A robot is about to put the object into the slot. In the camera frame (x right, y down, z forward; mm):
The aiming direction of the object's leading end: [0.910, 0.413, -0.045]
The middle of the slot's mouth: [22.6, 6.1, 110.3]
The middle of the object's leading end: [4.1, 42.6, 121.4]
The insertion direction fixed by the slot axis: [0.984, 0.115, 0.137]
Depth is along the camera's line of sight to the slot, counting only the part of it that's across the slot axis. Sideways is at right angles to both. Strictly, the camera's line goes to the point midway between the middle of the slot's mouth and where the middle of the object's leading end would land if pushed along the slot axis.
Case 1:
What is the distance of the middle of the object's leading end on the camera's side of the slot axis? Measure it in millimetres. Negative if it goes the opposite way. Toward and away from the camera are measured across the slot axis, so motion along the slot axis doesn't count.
-20
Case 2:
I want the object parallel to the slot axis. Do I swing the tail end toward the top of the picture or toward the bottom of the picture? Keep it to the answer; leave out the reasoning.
Down
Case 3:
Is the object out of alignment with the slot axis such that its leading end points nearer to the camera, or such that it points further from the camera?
Nearer
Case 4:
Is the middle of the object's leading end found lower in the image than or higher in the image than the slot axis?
Lower
